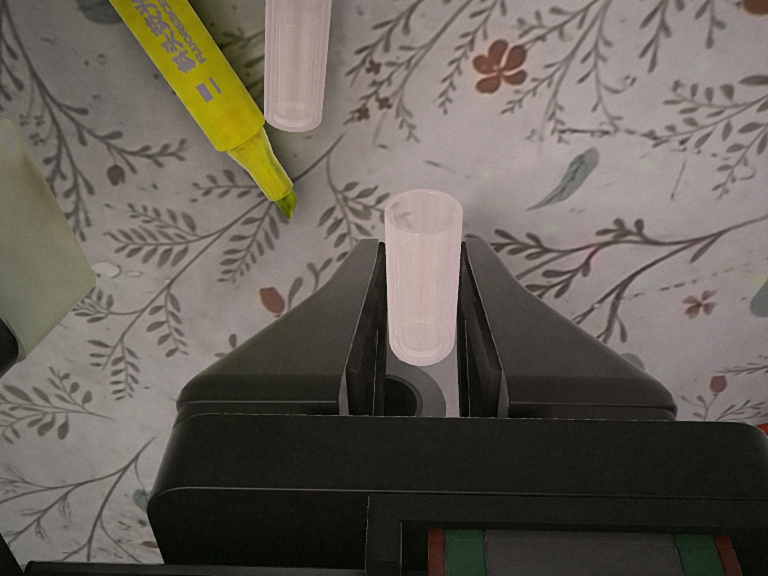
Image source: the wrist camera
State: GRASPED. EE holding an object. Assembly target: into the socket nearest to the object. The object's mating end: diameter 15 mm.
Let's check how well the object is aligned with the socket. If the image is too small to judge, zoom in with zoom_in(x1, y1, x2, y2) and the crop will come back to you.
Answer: zoom_in(200, 160, 590, 550)
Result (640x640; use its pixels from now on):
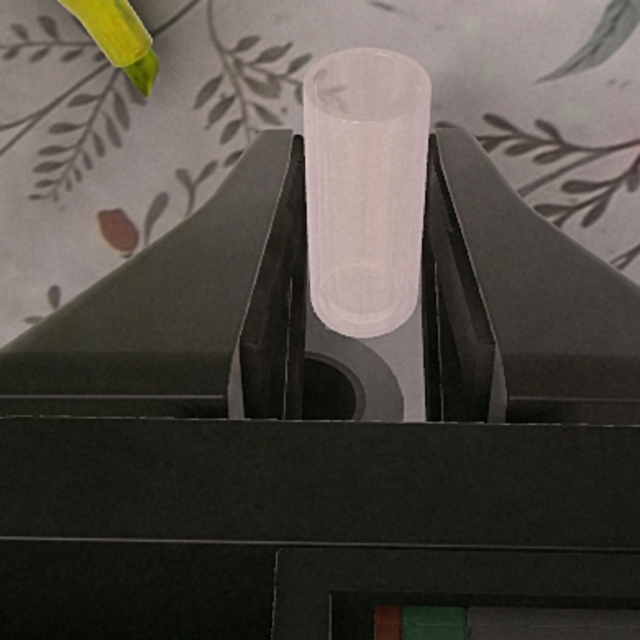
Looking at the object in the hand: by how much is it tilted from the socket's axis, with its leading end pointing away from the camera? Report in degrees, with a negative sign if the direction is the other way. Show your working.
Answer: If it were straight, the object would be seen about 47° from end-on
It's seen about 44° from end-on
Its rear end leans 47 - 44 = 3° towards the camera, so its leading end points away from the camera
Answer: 3
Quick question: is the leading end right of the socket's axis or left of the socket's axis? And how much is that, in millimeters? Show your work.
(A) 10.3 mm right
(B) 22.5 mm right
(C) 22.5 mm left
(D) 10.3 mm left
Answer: Leading end at (363, 299), socket at (292, 401)
Gap along the axis ≈ 20.9 mm
Pushed straight in, it lands at (362, 403)
Its miss has a component of 69.3 px right
Scale that way ≈ 6.76 px/mm
Offset = 69.3 / 6.76 = 10.3 mm
Answer: A
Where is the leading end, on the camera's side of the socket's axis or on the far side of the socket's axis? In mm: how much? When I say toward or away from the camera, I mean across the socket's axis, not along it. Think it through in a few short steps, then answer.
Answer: Leading end at (363, 299), socket at (292, 401)
Gap along the axis ≈ 20.9 mm
Pushed straight in, it lands at (362, 403)
Its miss has a component of 2.7 px towards the camera
Scale that way ≈ 5.03 px/mm
Offset = 2.7 / 5.03 = 0.5 mm
Answer: 0.5 mm to the camera's side
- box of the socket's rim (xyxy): [230, 356, 356, 450]
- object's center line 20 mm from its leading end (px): (365, 188)
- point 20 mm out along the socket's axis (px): (289, 302)
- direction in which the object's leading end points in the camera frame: [0.02, 0.75, 0.67]
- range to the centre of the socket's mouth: 18.7 cm
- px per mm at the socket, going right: 6.7
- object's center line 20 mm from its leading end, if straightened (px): (364, 183)
